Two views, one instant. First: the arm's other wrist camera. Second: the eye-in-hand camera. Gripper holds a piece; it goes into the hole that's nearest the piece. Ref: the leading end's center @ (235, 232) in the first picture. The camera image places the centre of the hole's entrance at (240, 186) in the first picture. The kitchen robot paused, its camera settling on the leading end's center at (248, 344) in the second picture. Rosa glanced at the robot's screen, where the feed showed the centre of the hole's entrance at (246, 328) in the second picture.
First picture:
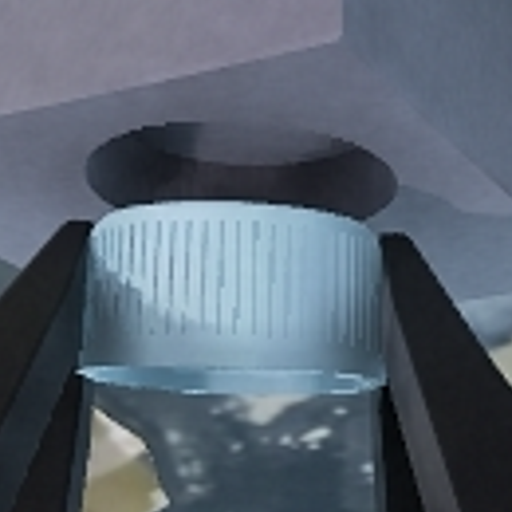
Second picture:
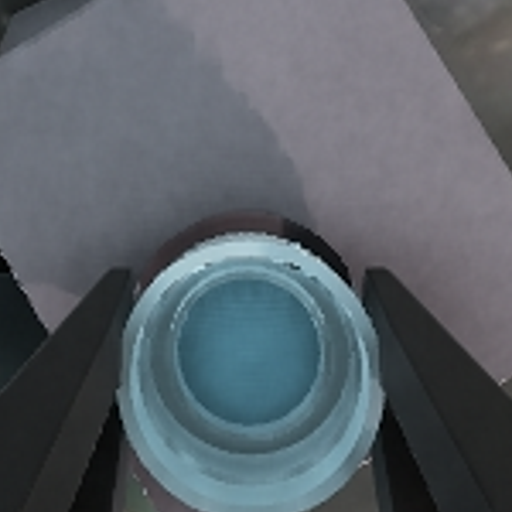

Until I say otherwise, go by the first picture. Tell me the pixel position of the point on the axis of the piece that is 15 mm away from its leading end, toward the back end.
(231, 372)

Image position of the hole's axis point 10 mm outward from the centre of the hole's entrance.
(236, 273)

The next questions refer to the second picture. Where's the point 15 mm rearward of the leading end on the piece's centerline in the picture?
(249, 375)

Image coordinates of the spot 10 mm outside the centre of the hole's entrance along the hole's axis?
(247, 356)

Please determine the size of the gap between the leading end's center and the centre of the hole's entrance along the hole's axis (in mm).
5.4 mm

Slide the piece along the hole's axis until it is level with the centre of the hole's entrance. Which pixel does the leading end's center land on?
(248, 330)

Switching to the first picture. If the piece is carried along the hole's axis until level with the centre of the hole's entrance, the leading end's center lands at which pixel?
(237, 185)

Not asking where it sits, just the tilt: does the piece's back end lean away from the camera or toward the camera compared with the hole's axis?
away

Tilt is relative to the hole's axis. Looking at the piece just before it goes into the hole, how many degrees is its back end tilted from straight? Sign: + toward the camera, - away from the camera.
-8°
